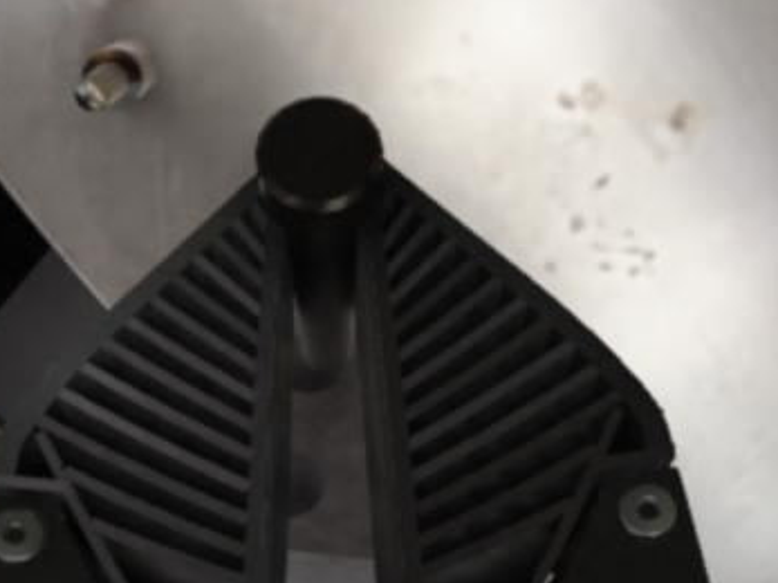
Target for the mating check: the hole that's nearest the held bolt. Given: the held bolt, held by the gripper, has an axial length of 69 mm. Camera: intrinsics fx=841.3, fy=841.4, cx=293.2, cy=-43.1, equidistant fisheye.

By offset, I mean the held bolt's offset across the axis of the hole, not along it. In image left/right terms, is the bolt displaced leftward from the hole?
No

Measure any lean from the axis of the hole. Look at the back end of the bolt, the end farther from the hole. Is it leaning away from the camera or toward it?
Toward it

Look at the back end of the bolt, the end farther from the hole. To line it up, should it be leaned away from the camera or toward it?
Away

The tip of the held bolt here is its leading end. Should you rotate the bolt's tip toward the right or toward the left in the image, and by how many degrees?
Toward the left, 2°

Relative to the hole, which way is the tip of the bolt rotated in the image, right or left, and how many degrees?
Right, 2 degrees

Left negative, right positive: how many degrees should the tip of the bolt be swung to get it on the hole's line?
-2°
